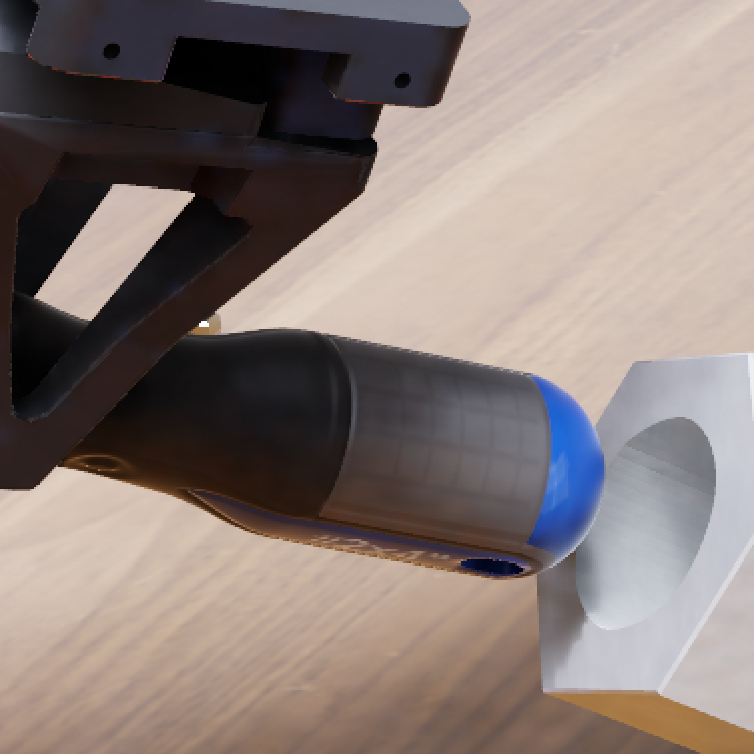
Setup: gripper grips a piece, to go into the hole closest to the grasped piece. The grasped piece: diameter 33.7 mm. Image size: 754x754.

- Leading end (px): [586, 490]
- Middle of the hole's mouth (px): [644, 522]
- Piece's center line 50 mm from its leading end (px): [313, 438]
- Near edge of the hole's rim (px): [701, 546]
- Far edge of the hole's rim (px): [589, 499]
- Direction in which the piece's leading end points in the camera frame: [0.86, 0.17, 0.48]
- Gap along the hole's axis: 8.8 mm
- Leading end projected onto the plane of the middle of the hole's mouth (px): [629, 508]
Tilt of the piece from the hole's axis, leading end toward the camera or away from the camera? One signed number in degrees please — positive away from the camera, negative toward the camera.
-2
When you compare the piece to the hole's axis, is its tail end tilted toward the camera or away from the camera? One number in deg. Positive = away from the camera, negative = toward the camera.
2
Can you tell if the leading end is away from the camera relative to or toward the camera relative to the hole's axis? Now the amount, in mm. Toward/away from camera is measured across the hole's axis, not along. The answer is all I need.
Away, 6.0 mm
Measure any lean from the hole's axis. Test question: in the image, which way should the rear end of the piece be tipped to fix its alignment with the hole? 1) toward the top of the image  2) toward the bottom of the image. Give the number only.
1
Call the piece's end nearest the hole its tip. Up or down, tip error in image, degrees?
Up 10°
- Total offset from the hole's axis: 6.1 mm
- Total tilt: 11°
